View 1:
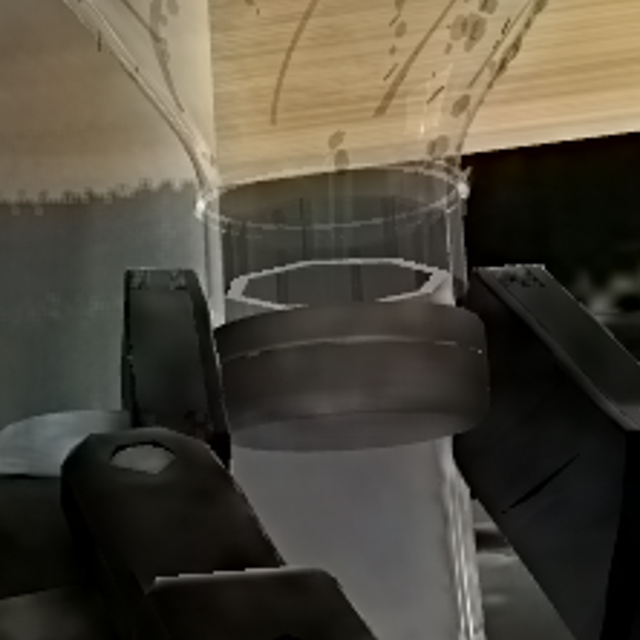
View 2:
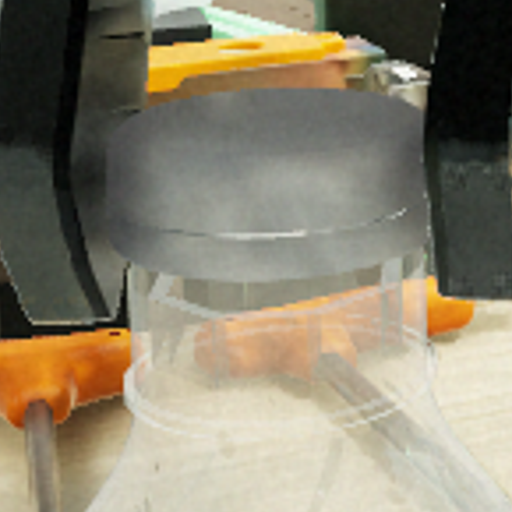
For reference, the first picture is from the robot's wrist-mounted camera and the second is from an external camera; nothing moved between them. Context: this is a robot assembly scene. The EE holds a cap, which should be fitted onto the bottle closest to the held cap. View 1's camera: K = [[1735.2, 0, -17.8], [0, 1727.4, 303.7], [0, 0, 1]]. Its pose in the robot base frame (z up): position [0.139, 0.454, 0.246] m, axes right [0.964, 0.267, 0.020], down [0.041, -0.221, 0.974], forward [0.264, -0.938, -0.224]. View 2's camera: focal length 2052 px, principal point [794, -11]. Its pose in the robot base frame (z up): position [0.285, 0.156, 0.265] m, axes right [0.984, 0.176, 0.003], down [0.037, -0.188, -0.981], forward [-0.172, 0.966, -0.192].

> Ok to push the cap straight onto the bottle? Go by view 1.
Yes. It's lined up and straight, so guide it straight on.
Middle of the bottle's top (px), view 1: [334, 285]
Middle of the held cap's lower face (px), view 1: [339, 333]
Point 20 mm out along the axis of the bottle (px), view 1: [349, 496]
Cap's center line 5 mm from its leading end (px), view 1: [343, 384]
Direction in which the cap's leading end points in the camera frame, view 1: [-0.03, -0.97, 0.24]
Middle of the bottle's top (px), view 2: [278, 275]
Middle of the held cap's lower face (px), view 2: [278, 231]
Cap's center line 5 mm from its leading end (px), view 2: [276, 172]
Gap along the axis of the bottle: 4 mm
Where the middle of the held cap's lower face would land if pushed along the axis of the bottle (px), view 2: [280, 281]
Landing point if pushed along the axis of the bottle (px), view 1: [336, 289]
